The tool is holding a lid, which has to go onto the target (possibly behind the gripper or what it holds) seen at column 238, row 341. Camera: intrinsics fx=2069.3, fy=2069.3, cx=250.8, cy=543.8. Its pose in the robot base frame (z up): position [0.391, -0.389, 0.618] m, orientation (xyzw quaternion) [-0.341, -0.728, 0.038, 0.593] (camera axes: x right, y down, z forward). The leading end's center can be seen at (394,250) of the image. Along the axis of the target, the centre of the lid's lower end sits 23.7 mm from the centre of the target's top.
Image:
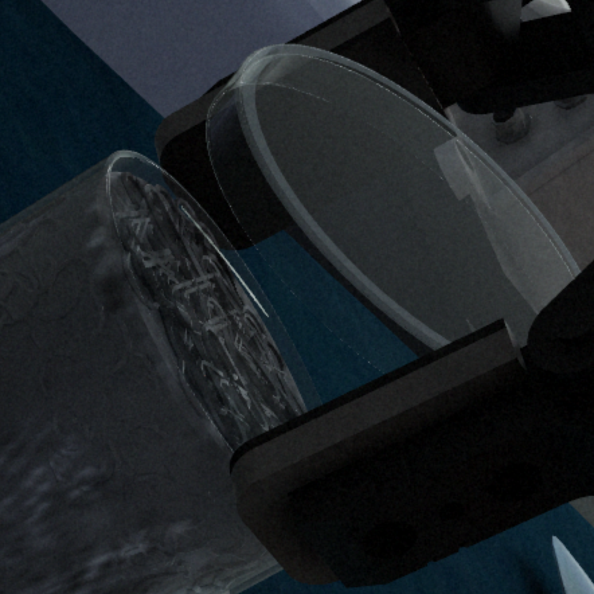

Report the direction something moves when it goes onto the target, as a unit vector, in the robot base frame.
[0.00, 0.00, -1.00]
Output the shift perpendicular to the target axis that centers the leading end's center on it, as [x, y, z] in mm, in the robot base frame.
[0.2, -0.2, 0.0]
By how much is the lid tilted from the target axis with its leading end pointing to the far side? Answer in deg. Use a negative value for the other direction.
+15
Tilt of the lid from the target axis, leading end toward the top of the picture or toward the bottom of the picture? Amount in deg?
Down, 16°
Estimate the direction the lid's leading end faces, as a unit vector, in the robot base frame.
[-0.16, 0.33, -0.93]
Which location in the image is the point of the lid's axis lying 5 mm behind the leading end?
(419,223)
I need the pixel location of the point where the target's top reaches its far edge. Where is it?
(282,315)
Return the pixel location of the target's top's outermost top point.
(124,145)
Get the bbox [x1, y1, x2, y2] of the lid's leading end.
[204, 81, 571, 431]
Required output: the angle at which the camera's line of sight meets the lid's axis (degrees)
67°
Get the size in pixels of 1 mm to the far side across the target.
1.9
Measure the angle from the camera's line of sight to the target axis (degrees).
75°
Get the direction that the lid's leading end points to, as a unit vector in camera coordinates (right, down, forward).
[-0.59, 0.61, 0.53]
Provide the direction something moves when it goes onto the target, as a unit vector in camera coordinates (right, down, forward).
[-0.84, 0.46, 0.29]
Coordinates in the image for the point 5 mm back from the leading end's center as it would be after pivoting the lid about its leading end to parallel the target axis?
(428,230)
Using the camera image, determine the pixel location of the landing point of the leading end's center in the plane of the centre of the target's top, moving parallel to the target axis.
(238,341)
